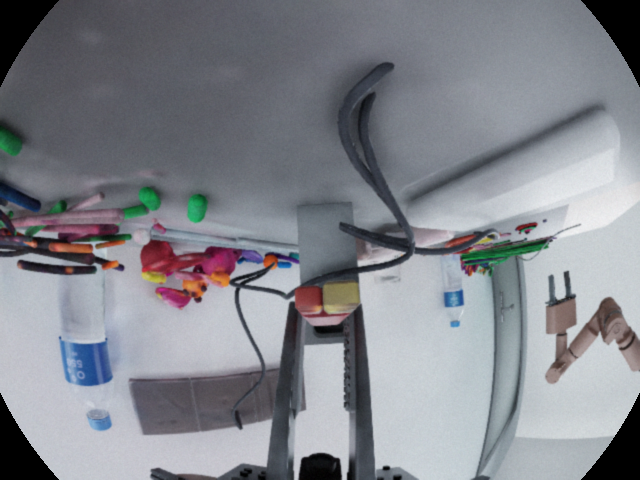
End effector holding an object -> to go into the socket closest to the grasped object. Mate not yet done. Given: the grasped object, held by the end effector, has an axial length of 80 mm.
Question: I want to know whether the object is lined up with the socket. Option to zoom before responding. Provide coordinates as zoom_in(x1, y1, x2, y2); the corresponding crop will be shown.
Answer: zoom_in(250, 270, 370, 390)
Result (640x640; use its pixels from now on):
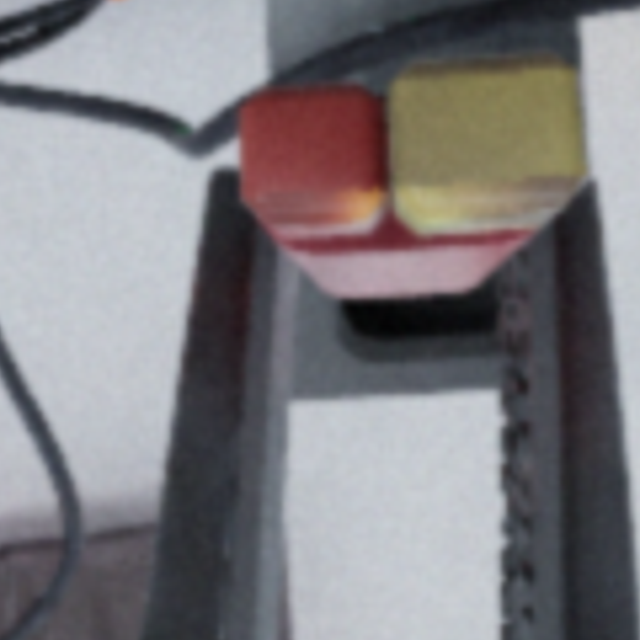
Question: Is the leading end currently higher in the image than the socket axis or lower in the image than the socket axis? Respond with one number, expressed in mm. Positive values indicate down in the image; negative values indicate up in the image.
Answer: -7
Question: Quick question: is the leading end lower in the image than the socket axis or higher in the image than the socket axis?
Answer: Higher
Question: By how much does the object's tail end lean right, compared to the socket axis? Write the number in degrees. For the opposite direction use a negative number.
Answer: +1
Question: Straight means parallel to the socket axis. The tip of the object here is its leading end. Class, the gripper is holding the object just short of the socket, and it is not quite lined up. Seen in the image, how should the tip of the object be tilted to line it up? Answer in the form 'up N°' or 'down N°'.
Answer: up 11°
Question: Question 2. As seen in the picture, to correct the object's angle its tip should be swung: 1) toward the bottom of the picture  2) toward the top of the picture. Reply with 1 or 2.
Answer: 2
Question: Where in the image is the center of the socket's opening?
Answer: x=432, y=305
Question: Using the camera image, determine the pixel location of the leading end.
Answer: x=401, y=250
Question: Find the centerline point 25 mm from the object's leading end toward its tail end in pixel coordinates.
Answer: x=402, y=229
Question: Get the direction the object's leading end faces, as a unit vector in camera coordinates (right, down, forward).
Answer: [0.02, 0.39, 0.92]
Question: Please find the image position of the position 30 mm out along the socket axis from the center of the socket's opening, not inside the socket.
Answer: x=437, y=351
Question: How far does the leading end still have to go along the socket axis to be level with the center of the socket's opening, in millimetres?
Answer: Can't tell exactly when looking along the axis: probably 0 to 5 mm. A look from the side would help.
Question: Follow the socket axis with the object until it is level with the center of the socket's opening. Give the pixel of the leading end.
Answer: x=401, y=248
